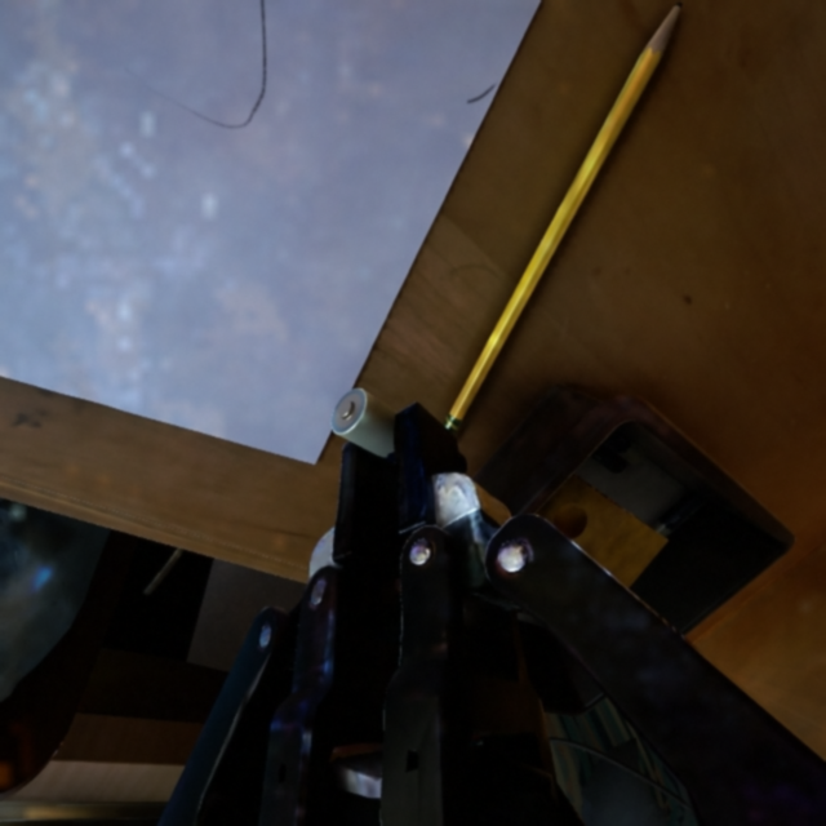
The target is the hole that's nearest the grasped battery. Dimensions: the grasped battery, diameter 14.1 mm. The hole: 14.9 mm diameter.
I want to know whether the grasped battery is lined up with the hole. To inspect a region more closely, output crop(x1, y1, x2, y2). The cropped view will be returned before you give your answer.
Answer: crop(330, 320, 660, 650)
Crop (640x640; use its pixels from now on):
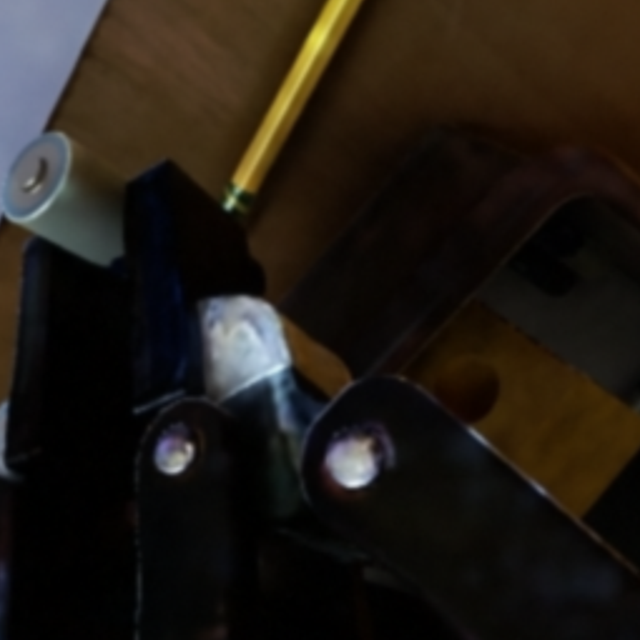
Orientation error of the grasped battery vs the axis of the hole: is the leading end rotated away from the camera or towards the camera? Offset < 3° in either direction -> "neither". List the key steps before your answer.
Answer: If it were straight, the grasped battery would be seen about 55° from end-on
It's seen about 40° from end-on
Its tail end leans 55 - 40 = 15° towards the camera, so its leading end points away from the camera
So: away
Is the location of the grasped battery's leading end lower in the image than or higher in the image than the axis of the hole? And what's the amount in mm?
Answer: 5.6 mm lower
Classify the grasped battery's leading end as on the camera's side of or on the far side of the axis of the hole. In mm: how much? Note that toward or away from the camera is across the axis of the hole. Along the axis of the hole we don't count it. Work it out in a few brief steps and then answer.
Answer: Leading end at (234, 290), hole at (465, 388)
Gap along the axis ≈ 56.9 mm
Pushed straight in, it lands at (424, 396)
Its miss has a component of 32.5 px away from the camera
Scale that way ≈ 4.1 px/mm
Offset = 32.5 / 4.1 = 7.9 mm
So: 7.9 mm to the far side
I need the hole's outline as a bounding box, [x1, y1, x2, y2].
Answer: [433, 354, 499, 424]
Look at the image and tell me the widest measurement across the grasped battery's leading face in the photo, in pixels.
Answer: 77
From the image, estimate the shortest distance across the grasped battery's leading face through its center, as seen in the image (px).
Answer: 60
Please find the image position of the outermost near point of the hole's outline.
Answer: (494, 404)
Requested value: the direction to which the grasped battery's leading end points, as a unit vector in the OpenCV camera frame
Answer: [0.63, 0.43, 0.65]
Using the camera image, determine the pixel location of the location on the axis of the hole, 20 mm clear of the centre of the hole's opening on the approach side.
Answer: (405, 353)
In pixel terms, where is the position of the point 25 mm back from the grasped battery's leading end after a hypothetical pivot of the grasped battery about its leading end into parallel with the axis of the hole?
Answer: (126, 230)
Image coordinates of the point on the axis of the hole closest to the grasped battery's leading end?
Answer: (273, 276)
